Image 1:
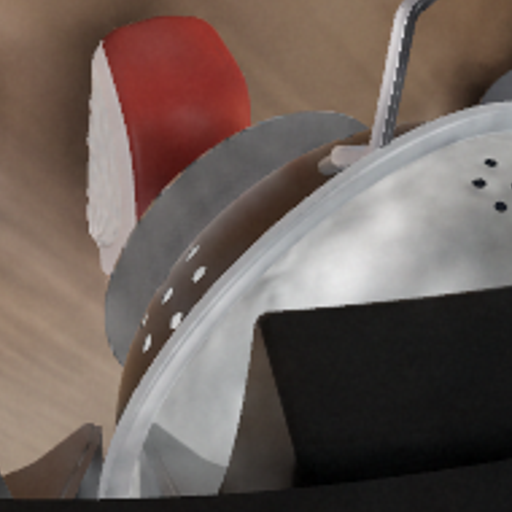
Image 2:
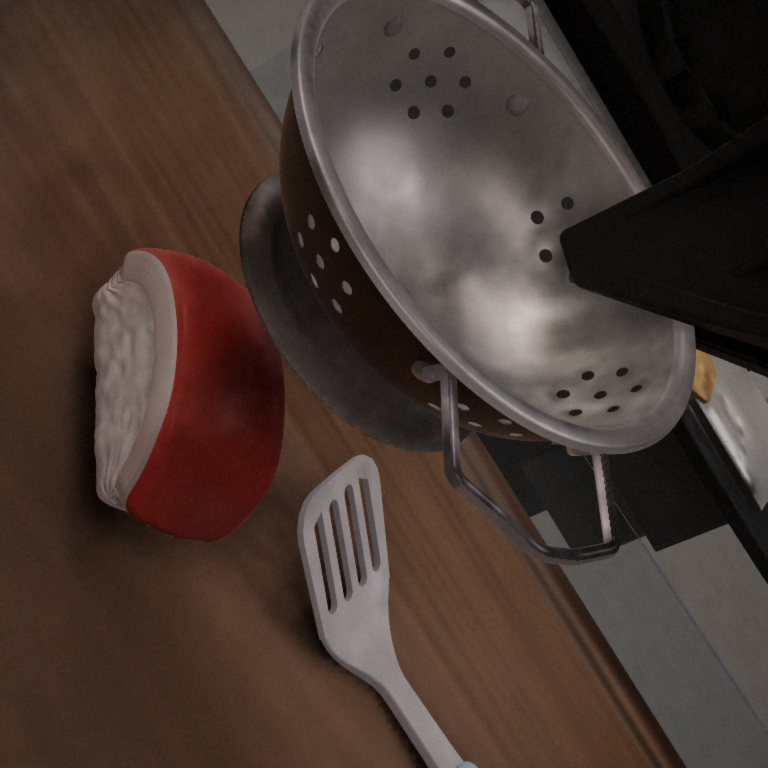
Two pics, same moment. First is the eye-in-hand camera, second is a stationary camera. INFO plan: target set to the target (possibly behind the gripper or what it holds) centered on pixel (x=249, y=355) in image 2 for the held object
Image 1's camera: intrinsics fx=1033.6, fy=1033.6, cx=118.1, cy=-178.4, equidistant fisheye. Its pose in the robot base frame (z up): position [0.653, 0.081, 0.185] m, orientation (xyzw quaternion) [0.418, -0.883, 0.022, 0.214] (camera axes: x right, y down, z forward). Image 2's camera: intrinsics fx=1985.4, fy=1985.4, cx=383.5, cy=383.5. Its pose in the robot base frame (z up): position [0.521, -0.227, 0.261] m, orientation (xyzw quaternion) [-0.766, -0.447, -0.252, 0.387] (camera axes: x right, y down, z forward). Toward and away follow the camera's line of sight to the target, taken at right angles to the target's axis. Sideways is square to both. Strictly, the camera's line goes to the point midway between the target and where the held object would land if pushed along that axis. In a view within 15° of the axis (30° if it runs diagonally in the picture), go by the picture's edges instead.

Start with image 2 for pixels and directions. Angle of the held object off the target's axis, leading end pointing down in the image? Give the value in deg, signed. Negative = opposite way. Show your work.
Leading end at (365, 309)
30 mm back along its center line: (478, 225)
If it were straight, that would be at (488, 243)
The difference has a component of 20.7 px up in the image
At about 5.67 px/mm, that's 20.7 / 5.67 = 3.7 mm
Its rear end leans asin(3.7 / 30) = 7° that way, so its leading end points down in the image
Final answer: 7
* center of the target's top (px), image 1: (190, 196)
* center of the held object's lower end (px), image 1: (257, 258)
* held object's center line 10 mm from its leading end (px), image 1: (289, 290)
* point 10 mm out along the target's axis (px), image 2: (285, 335)
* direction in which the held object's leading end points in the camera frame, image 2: [-0.67, 0.48, 0.56]
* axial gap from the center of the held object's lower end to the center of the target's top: 29.0 mm
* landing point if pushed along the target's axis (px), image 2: (256, 367)
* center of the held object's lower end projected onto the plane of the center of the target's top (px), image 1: (182, 188)
